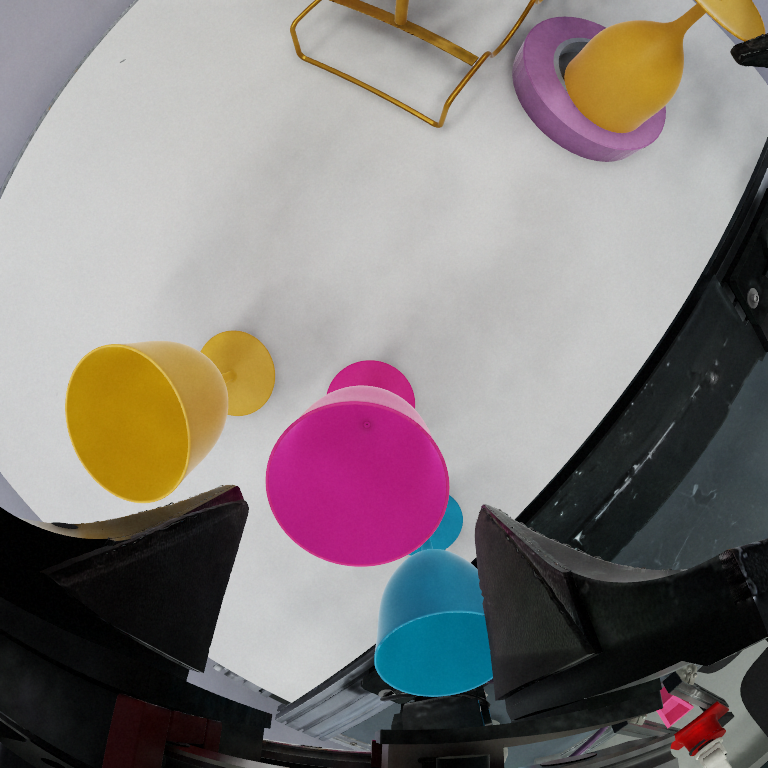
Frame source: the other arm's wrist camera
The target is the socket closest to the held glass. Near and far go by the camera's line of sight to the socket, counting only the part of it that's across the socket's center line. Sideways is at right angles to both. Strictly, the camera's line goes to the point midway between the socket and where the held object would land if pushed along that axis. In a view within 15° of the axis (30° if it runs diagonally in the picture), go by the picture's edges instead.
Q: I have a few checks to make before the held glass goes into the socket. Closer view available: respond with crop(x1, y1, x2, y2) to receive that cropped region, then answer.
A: crop(540, 0, 710, 170)
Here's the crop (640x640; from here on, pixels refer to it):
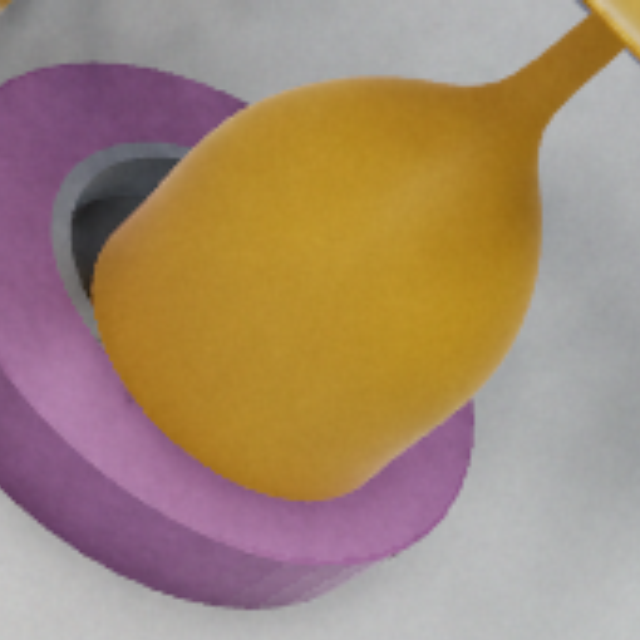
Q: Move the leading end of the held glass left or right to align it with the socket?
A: Left
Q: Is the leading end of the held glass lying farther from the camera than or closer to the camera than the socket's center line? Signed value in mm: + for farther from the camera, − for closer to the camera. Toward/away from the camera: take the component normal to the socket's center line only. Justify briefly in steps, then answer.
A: Leading end at [249, 348], socket at [228, 291]
Gap along the axis ≈ 1.9 mm
Pushed straight in, it lands at [245, 352]
Its miss has a component of 32.2 px closer to the camera
Scale that way ≈ 2.63 px/mm
Offset = 32.2 / 2.63 = 12.2 mm
Answer: -12.2
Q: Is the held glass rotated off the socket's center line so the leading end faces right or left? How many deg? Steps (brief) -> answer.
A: Leading end at [249, 348]
50 mm back along its center line: [353, 253]
If it were straight, that would be at [355, 252]
The difference has a component of 1.2 px left
At about 4.86 px/mm, that's 1.2 / 4.86 = 0.2 mm
Its rear end leans asin(0.2 / 50) = 0° that way
Answer: 0°
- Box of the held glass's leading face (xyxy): [92, 209, 391, 501]
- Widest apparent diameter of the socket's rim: 353 px
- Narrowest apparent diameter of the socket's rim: 214 px
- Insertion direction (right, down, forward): [0.00, -0.18, 0.98]
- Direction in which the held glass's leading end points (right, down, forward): [0.02, -0.19, 0.98]
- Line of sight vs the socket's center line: 45°
